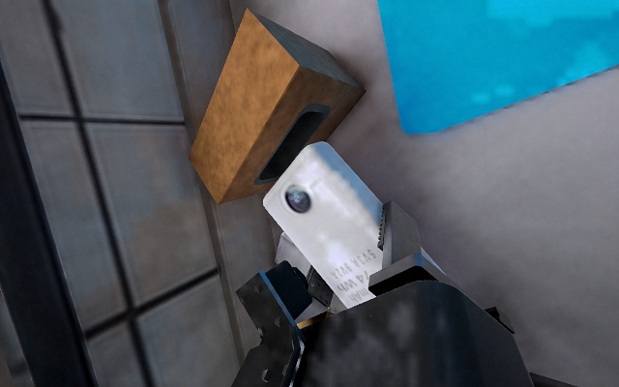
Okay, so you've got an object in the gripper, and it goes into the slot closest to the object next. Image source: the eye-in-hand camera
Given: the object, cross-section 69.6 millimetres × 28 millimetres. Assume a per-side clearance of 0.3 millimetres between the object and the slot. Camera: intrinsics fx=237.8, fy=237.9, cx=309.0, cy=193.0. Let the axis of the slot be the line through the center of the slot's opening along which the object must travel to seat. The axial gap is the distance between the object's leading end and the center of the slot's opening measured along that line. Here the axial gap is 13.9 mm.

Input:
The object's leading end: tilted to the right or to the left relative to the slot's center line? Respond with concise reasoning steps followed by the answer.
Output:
Leading end at [289, 171]
50 mm back along its center line: [333, 222]
If it were straight, that would be at [330, 224]
The difference has a component of 3.4 px to the right
At about 1.41 px/mm, that's 3.4 / 1.41 = 2.4 mm
Its rear end leans asin(2.4 / 50) = 3° that way, so its leading end points to the left
=> Left

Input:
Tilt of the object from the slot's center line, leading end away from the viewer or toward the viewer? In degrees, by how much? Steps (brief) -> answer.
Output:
If it were straight, the object would be seen about 69° from end-on
It's seen about 76° from end-on
Its rear end leans 76 - 69 = 7° away from the viewer, so its leading end points toward the viewer
=> Toward, 7°
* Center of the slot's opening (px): [290, 149]
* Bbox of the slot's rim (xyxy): [259, 111, 323, 180]
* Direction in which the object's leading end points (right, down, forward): [-0.65, -0.76, 0.11]
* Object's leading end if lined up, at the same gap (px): [300, 162]
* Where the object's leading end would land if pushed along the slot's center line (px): [278, 157]
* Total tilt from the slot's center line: 8°
